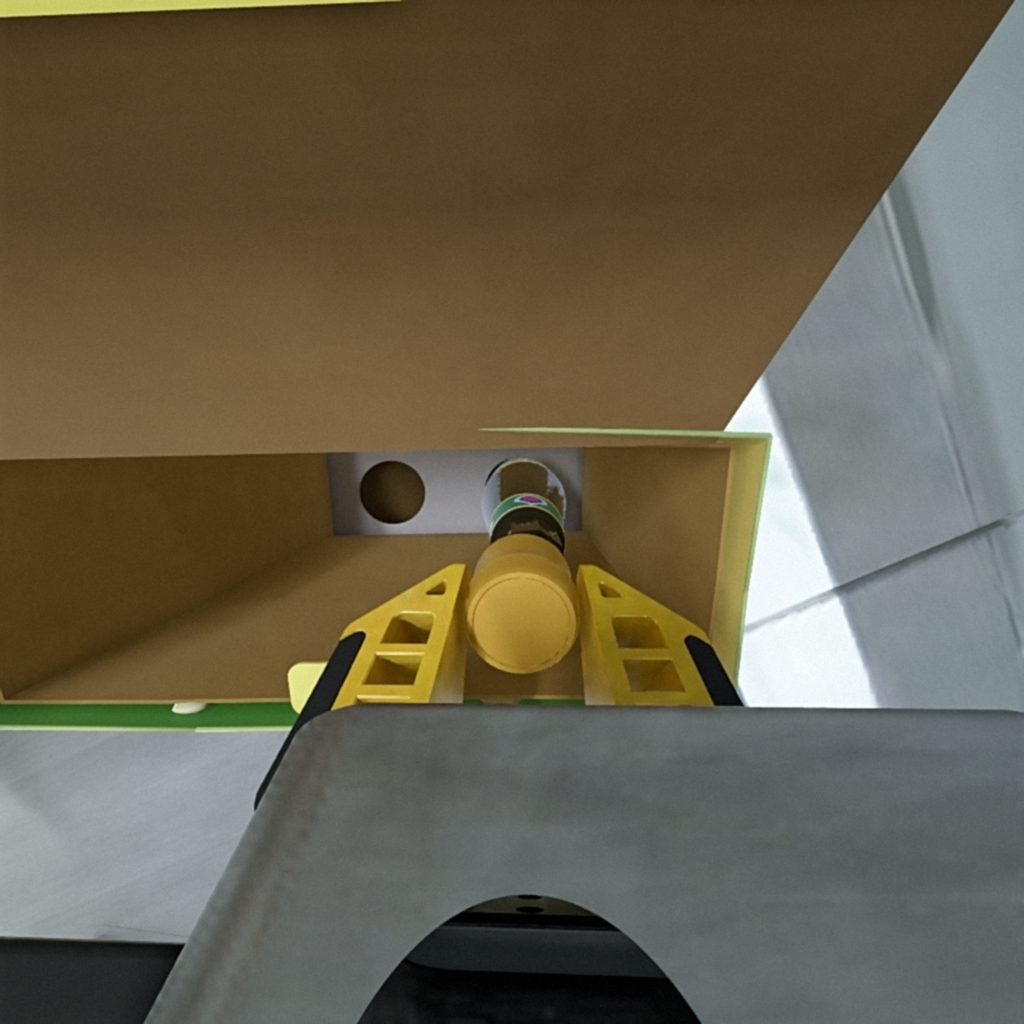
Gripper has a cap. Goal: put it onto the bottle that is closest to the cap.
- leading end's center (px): x=522, y=579
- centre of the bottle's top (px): x=529, y=564
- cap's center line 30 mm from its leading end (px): x=521, y=617
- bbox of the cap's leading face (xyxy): [475, 533, 570, 623]
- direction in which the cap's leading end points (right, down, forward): [0.03, -0.19, 0.98]
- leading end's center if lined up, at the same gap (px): x=530, y=573
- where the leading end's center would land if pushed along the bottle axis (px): x=522, y=570
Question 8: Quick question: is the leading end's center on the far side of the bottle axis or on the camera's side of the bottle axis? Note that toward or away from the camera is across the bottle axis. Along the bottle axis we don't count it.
far side
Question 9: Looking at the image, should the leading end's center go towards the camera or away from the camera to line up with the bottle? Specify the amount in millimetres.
towards, 2 mm
